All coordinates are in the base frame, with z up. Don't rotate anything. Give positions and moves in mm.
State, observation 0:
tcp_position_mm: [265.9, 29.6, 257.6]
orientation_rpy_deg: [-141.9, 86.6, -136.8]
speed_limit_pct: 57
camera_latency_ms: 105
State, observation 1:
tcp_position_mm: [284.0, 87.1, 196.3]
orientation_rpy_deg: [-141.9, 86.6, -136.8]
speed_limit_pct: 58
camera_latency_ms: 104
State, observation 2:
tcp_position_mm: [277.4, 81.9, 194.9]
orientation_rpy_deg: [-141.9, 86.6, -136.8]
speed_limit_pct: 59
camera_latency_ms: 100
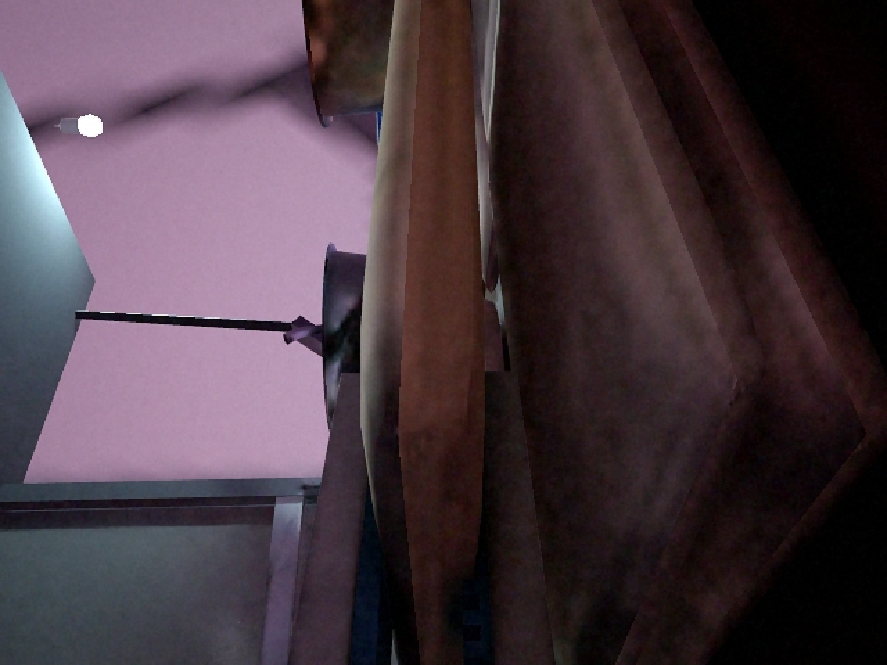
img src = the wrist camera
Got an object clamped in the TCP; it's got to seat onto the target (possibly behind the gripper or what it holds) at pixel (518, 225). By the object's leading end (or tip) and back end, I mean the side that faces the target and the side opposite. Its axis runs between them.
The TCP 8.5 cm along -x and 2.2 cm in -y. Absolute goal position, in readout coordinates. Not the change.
[192.4, 59.9, 194.9]

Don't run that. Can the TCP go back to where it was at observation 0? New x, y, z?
[265.9, 29.6, 257.6]

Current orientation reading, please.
[-141.9, 86.6, -136.8]
